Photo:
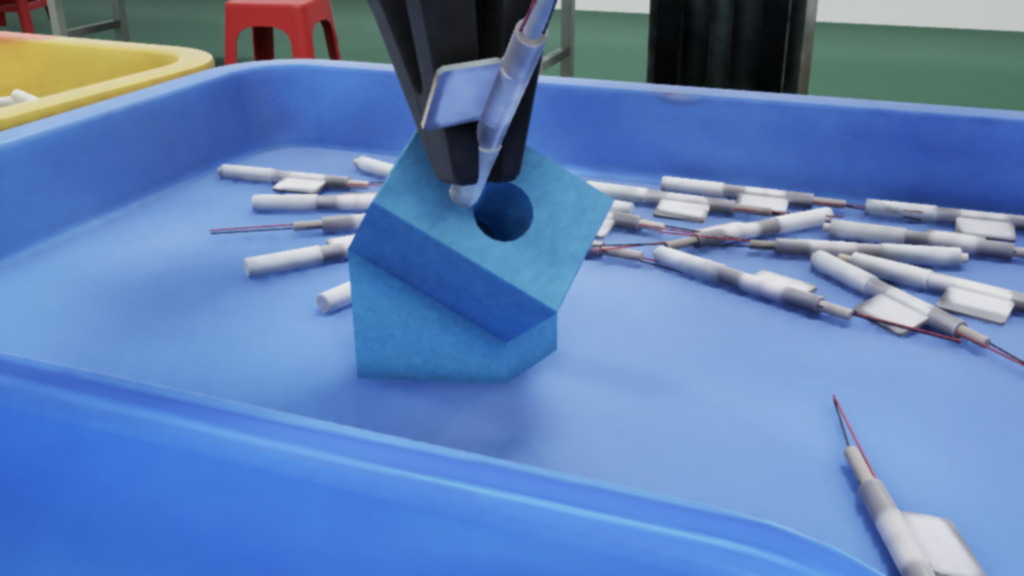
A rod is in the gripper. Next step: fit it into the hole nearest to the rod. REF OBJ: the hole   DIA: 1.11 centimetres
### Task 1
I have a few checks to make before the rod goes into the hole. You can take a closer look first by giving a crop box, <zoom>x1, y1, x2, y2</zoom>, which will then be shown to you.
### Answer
<zoom>350, 90, 570, 310</zoom>
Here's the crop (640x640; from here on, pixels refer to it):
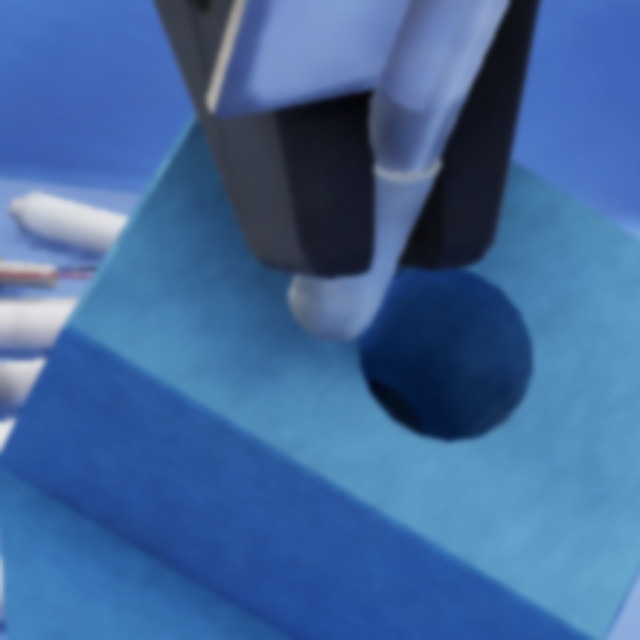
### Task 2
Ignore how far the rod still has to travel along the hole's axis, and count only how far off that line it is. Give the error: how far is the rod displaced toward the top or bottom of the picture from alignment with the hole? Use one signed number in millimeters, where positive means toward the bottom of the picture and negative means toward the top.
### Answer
-1.4 mm
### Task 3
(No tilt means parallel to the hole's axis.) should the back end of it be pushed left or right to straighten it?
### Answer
right
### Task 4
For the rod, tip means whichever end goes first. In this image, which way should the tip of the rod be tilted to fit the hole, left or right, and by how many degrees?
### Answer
Left, 3.2 degrees
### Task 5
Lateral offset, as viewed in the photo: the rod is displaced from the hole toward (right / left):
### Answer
Left
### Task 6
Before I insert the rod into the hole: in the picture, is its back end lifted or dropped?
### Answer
Lifted
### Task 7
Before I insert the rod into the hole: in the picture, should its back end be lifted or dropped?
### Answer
Dropped
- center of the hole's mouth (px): (446, 353)
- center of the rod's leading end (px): (331, 303)
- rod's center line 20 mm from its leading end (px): (399, 140)
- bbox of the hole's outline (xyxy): [359, 265, 532, 441]
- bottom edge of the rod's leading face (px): (332, 343)
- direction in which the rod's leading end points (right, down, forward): [-0.22, 0.35, 0.91]
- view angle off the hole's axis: 23.3°
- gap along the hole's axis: 3.3 mm
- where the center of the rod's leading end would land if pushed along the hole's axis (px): (318, 320)
